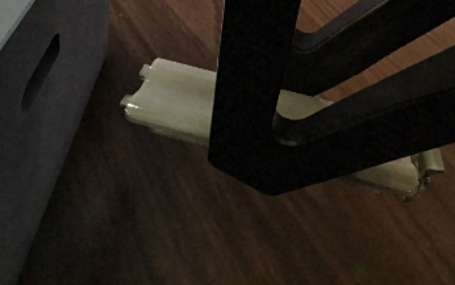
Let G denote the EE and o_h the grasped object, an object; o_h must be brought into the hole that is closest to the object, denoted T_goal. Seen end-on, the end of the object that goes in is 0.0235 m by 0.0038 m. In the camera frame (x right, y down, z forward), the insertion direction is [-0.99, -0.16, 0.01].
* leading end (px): x=132, y=84
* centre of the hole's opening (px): x=42, y=71
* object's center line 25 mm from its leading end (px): x=249, y=116
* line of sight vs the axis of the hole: 75°
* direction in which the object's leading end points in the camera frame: [-0.96, -0.26, 0.14]
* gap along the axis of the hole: 19.1 mm
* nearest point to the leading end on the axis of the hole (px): x=132, y=85
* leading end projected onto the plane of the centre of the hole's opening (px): x=42, y=70

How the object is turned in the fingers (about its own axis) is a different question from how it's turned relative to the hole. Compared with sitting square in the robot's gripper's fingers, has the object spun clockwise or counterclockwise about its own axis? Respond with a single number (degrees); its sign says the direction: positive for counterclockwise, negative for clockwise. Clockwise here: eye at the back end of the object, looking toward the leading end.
-2

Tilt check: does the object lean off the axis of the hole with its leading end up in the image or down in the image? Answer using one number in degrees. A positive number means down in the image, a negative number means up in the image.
-6

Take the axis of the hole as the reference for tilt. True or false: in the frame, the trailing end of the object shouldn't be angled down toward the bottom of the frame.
True

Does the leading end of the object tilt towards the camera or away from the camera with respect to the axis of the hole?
away

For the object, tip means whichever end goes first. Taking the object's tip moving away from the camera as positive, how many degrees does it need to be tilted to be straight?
-8°

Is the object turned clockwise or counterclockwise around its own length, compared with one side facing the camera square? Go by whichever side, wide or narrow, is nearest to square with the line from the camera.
counterclockwise

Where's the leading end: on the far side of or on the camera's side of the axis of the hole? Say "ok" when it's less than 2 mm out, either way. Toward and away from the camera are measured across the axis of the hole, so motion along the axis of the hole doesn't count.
ok
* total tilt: 9°
